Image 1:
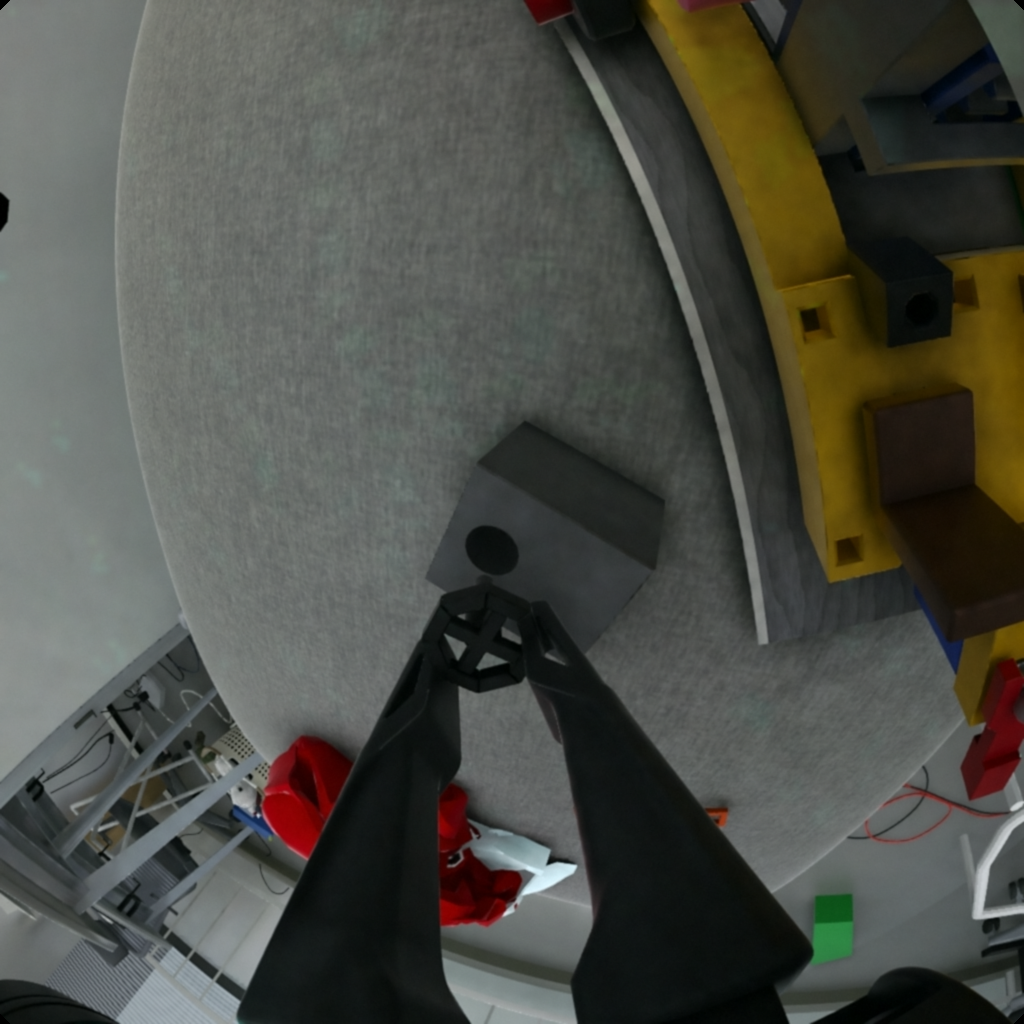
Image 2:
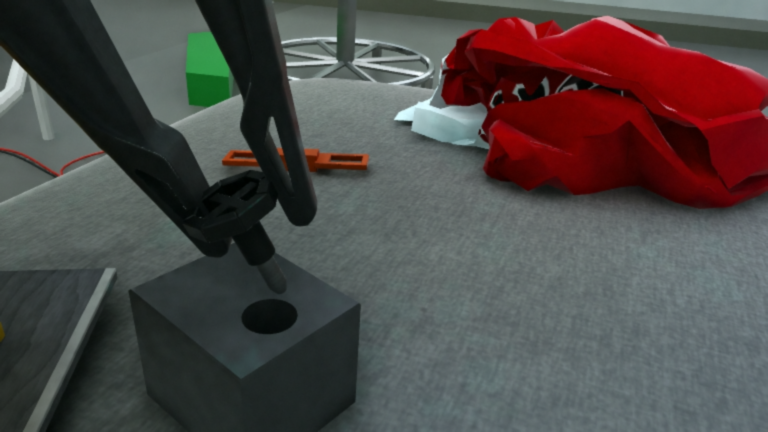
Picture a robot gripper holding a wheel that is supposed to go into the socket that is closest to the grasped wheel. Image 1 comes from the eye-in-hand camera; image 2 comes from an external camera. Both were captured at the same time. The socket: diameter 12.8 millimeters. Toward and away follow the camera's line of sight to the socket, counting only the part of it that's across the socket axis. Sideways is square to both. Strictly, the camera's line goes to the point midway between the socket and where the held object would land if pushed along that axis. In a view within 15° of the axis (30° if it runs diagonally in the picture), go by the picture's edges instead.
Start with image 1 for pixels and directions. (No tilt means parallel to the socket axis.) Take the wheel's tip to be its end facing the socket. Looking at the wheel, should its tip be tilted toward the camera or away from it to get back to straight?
toward
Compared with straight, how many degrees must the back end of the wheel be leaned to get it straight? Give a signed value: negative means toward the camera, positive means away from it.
+20°
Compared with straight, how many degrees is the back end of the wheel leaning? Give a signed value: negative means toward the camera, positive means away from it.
-20°
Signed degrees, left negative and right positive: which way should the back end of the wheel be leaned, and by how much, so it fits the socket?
-13°
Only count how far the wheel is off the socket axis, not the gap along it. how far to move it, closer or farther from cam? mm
closer, 5.3 mm
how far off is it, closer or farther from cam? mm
farther, 5.3 mm
